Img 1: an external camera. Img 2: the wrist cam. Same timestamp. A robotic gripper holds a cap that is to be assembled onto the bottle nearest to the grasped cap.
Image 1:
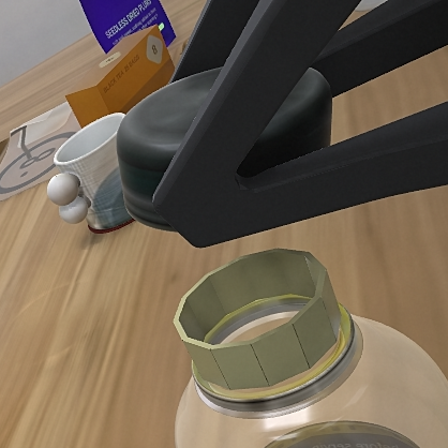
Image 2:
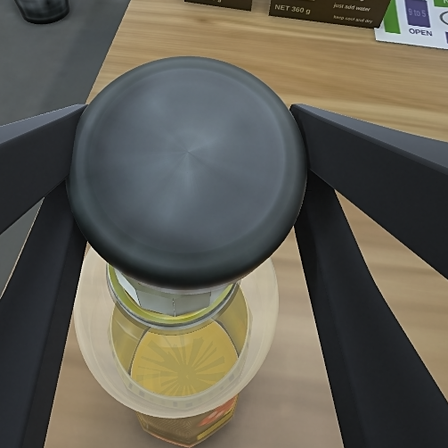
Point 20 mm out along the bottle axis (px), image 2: (173, 188)
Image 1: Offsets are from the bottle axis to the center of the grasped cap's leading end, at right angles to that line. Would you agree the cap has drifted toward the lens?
No
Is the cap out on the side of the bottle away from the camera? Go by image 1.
Yes
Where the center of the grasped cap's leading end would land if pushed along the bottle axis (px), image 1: (261, 281)
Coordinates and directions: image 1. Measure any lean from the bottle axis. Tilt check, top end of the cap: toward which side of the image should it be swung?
Left
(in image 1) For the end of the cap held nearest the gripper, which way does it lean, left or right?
right
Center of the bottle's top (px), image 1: (244, 296)
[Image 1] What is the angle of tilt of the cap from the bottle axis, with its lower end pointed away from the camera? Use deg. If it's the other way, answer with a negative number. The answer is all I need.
2
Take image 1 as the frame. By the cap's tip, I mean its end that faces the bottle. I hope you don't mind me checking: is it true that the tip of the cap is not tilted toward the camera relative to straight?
Yes
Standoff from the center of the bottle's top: 29 mm
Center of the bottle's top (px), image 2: (175, 228)
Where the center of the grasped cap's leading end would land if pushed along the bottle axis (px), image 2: (189, 243)
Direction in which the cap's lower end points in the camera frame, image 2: [-0.05, 0.42, 0.91]
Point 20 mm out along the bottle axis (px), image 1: (216, 230)
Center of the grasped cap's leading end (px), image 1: (220, 182)
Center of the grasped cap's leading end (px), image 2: (189, 183)
